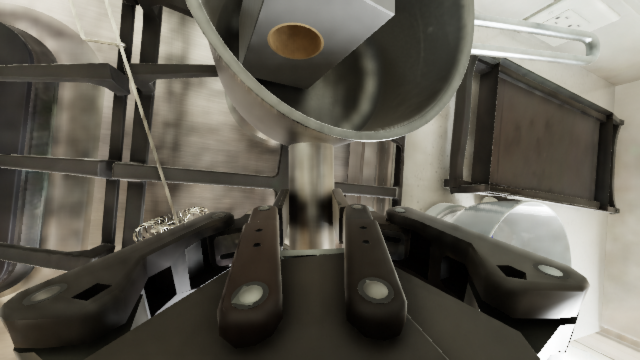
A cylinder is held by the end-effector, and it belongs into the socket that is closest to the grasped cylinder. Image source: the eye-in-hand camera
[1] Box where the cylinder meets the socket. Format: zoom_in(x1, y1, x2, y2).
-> zoom_in(150, 0, 470, 320)
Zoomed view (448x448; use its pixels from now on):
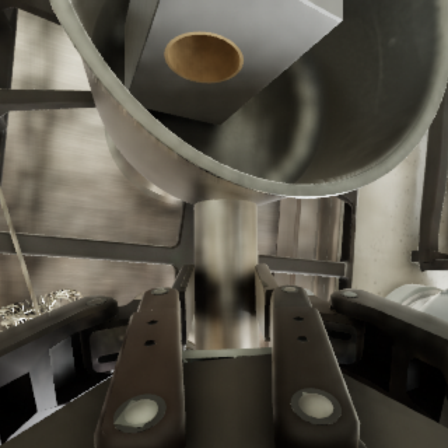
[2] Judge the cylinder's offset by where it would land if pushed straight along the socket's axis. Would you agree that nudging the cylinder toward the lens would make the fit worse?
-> No
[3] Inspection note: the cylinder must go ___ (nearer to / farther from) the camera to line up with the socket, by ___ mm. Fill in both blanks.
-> Nearer to, 9 mm
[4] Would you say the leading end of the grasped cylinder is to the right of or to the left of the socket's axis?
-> Right
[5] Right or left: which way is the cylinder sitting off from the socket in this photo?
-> right
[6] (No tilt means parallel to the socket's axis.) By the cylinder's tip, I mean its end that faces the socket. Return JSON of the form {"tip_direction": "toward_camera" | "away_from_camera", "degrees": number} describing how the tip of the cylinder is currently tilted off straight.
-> {"tip_direction": "away_from_camera", "degrees": 3}
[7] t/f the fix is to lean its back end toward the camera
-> false
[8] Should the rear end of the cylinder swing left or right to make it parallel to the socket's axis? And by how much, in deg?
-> Left, 1°
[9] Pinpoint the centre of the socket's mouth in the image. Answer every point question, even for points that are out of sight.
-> (204, 60)
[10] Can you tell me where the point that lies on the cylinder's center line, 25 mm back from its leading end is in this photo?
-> (226, 256)
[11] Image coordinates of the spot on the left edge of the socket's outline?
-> (168, 58)
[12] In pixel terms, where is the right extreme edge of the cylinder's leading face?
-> (256, 206)
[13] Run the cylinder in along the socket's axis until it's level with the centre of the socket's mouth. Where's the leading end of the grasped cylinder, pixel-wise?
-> (225, 73)
